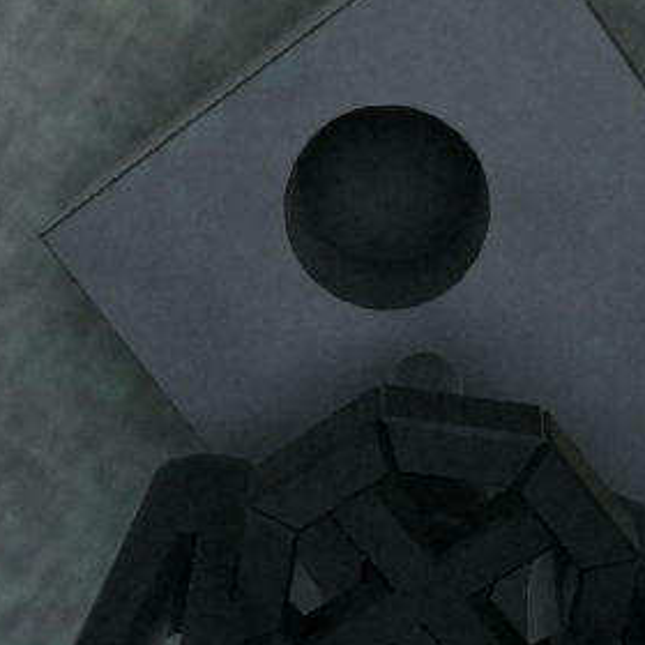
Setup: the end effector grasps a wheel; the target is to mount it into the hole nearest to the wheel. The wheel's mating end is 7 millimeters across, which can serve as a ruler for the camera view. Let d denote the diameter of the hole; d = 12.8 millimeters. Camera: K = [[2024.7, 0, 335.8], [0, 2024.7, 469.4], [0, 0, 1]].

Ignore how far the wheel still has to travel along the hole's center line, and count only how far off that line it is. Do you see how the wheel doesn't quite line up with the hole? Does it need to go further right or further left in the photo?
It needs to go further left.
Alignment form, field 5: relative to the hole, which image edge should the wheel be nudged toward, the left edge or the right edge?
Left edge
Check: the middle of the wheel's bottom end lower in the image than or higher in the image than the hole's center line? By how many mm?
Lower, 9.5 mm
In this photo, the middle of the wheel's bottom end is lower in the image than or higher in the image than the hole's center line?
Lower
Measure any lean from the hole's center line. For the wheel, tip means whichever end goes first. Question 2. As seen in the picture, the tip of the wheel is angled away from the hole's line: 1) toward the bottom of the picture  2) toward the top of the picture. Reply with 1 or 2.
2
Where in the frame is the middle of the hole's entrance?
[386, 209]
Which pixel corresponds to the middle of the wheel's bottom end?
[425, 369]
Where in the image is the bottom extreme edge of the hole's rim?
[386, 310]
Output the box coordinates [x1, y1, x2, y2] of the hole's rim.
[283, 104, 490, 310]
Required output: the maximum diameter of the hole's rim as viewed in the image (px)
207 px
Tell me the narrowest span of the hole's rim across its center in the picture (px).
203 px
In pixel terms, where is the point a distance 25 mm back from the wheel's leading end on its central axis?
[429, 576]
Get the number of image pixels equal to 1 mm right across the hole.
16.1
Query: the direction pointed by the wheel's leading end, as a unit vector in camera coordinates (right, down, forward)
[0.03, -0.47, 0.88]
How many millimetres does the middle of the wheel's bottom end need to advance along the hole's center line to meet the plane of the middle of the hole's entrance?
Unclear from nearly end-on: roughly 0 to 10 mm. A look from the side would help.
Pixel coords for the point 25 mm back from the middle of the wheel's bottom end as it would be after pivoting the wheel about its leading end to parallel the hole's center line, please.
[429, 486]
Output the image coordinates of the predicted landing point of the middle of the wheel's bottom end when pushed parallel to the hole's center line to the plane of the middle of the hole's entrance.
[424, 359]
